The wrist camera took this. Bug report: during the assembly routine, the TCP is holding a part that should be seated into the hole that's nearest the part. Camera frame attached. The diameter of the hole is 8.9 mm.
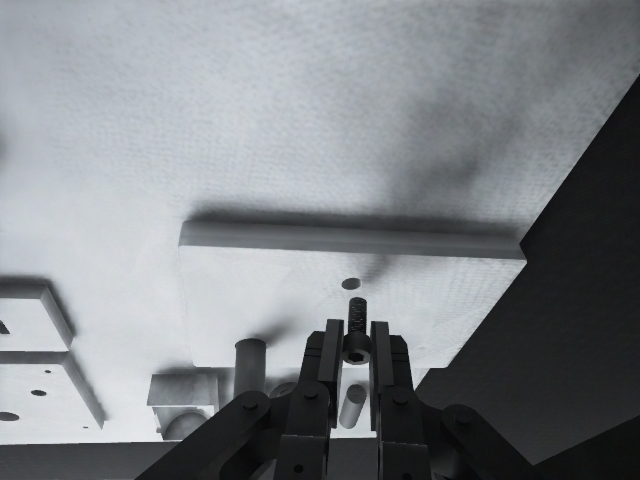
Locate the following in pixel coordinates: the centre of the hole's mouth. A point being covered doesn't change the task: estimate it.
(351, 284)
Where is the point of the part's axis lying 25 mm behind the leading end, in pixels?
(356, 351)
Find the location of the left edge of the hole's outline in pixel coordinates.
(341, 285)
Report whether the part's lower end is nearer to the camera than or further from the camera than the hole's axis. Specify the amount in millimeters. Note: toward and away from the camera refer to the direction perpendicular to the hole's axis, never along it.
Further, 2.5 mm
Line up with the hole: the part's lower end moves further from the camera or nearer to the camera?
Nearer
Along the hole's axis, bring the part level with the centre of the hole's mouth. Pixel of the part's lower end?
(355, 286)
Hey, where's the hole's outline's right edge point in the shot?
(361, 282)
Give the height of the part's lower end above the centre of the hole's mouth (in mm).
8.2 mm
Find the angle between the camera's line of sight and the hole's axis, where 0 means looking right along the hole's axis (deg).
55°
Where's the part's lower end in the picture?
(357, 301)
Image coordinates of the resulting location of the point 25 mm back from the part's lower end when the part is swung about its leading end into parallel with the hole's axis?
(365, 353)
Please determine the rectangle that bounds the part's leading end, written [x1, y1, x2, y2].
[349, 296, 366, 307]
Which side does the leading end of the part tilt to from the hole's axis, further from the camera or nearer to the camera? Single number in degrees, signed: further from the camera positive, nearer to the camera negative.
5
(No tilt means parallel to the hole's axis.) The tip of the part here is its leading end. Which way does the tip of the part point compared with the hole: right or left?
Right
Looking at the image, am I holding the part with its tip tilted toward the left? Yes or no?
No
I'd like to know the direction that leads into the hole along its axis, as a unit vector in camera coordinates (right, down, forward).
[-0.06, -0.75, 0.66]
